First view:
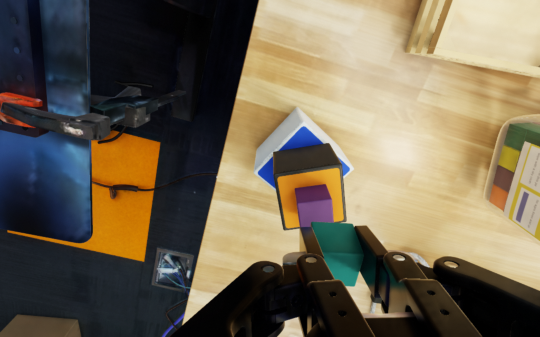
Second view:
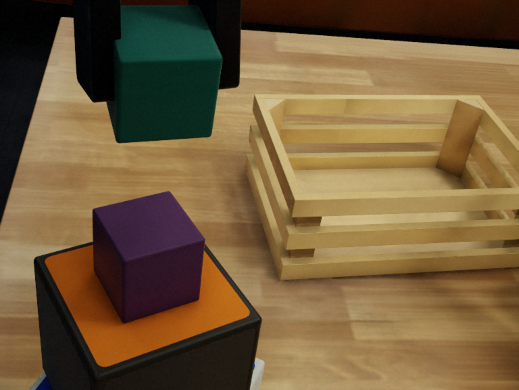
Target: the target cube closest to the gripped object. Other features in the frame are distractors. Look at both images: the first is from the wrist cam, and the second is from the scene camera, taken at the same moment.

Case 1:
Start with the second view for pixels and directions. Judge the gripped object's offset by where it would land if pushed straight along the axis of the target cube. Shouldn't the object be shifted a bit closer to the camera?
Yes
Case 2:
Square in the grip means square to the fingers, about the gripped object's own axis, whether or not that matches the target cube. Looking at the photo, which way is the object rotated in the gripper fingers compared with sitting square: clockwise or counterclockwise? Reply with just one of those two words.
clockwise
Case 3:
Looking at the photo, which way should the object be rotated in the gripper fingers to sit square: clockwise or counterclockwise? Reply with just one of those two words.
counterclockwise
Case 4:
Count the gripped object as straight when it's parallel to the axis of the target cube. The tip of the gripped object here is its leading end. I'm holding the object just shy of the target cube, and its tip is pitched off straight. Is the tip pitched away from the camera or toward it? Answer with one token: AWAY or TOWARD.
AWAY
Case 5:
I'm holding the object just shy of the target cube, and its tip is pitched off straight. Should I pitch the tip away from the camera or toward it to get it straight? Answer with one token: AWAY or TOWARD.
TOWARD
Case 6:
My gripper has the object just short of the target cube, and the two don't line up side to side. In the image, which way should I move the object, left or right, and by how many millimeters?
Left, 0.8 mm
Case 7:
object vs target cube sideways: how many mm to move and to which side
0.8 mm, left
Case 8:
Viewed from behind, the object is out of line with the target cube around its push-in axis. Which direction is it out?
Clockwise
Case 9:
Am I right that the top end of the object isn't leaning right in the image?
No
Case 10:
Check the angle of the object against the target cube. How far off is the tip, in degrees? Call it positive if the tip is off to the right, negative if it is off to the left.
-1.7°
